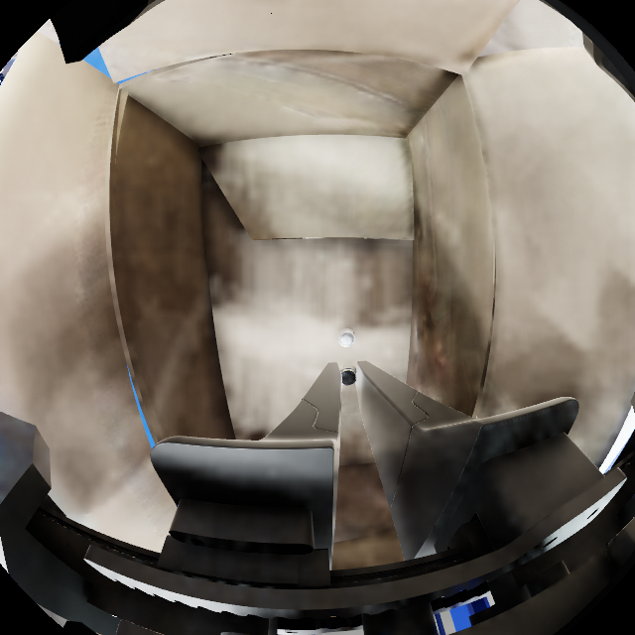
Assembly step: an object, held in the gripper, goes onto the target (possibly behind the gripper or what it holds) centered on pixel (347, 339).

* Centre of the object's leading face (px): (346, 372)
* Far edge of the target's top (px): (349, 347)
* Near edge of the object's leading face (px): (343, 363)
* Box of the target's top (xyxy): [338, 330, 355, 347]
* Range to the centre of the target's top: 13.2 cm
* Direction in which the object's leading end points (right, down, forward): [-0.03, -0.33, 0.94]
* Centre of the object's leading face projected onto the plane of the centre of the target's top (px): (341, 350)
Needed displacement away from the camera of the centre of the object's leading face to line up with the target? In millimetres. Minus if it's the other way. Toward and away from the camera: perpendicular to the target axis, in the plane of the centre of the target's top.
-4.7
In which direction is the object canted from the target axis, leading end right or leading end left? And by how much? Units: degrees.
Can't tell exactly from this view: somewhere between 26° left and 4° right. I'd look again from closer, or from another side.
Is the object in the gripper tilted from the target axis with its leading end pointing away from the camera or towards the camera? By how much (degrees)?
Hard to tell from this view: probably between 23° towards and 9° away. I'd look again from closer, or from another side.
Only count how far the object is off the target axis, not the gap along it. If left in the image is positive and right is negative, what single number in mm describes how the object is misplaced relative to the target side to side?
+4.2 mm
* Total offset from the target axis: 6.3 mm
